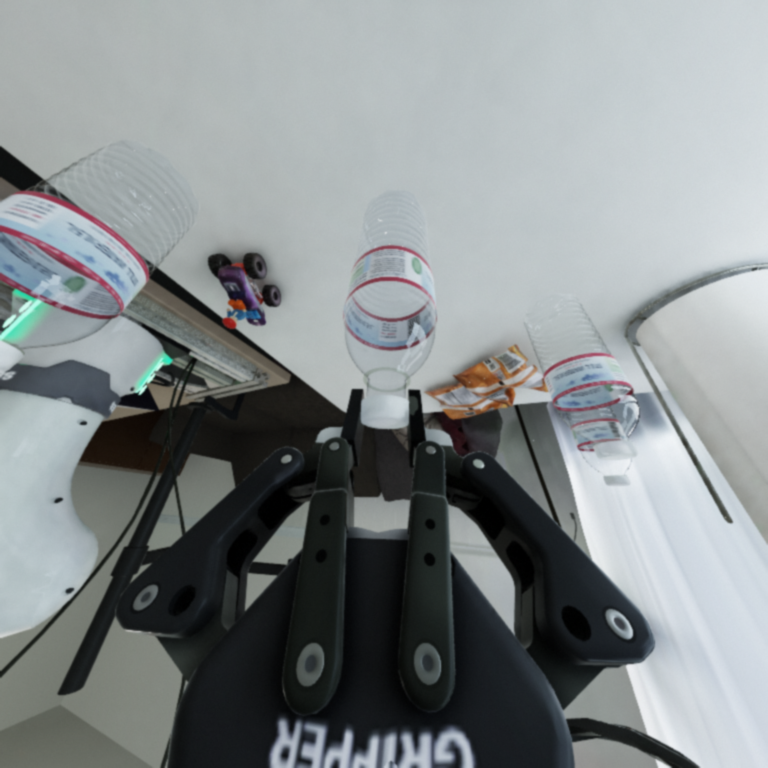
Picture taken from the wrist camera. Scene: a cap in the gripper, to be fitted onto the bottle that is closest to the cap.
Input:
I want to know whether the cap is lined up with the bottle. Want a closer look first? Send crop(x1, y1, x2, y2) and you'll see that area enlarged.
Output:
crop(340, 340, 440, 440)
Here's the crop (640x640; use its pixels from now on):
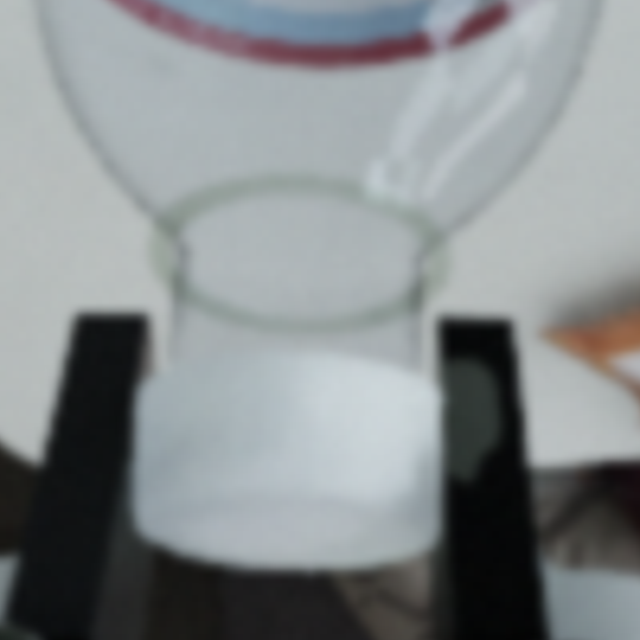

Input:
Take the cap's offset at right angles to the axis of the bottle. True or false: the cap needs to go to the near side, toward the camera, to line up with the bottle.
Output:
True

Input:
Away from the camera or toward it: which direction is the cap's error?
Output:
Away from the camera.

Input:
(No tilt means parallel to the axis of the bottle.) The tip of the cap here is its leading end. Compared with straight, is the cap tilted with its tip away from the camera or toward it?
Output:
It's tilted with its tip toward the camera.

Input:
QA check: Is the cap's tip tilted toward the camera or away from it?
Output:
The tip is tilted 5° toward the camera.

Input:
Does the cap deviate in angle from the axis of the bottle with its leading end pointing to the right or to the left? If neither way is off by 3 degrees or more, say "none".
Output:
none

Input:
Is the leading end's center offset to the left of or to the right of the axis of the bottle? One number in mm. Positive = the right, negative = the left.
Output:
0

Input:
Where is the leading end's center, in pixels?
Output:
[292, 407]

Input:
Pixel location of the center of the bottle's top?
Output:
[294, 363]

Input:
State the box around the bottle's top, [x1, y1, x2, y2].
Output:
[167, 302, 421, 415]

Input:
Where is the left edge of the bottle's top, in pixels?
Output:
[166, 356]

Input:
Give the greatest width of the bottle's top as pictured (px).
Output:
254 px

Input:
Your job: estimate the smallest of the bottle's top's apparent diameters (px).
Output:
113 px

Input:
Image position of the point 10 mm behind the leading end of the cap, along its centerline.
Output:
[288, 517]

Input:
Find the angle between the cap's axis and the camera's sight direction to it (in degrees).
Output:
71 degrees

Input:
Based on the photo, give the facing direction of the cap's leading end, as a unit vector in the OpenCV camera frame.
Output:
[0.04, -0.91, 0.41]

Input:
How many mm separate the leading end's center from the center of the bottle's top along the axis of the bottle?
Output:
3 mm

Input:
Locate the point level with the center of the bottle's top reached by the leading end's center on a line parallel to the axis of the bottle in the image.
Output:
[294, 374]

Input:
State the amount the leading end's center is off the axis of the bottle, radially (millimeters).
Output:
2 mm
